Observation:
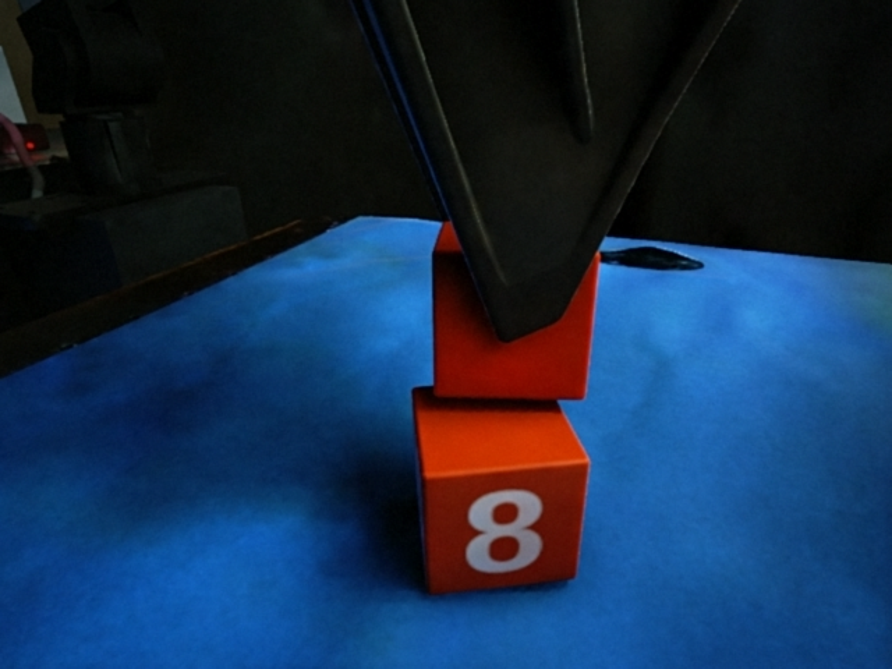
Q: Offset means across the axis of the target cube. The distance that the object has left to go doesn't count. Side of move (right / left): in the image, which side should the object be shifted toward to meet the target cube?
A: Left
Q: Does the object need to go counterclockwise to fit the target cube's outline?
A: Yes
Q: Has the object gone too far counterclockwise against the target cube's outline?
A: No
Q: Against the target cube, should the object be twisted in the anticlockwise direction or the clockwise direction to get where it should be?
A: anticlockwise
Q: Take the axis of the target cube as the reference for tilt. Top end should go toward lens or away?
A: toward
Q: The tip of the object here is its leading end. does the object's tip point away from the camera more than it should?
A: no
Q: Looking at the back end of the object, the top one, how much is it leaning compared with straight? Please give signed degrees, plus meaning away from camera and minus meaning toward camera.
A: +4°
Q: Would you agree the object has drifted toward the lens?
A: No
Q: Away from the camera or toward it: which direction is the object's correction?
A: Toward the camera.
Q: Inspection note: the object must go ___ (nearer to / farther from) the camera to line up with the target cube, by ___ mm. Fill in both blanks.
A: Nearer to, 17.0 mm
